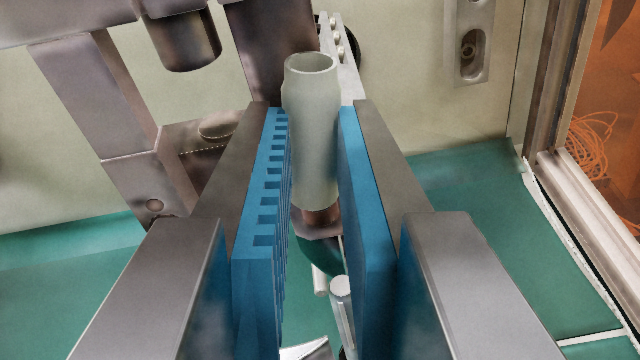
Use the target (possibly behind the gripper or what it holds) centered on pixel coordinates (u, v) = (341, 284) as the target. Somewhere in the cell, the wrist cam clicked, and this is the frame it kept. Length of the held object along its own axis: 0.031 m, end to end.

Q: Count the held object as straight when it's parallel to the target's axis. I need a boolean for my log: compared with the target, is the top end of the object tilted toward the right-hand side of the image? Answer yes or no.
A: yes

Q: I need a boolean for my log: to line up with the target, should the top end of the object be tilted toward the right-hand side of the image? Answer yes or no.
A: no

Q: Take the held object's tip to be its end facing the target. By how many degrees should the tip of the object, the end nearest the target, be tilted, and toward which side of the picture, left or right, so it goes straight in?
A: 10° to the right

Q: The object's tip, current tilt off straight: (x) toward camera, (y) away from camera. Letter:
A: x

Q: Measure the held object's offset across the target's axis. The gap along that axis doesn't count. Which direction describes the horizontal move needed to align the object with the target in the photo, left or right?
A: Right

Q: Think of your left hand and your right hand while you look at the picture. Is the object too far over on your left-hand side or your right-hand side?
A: It's too far over on the left-hand side.

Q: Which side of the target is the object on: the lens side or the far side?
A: the far side
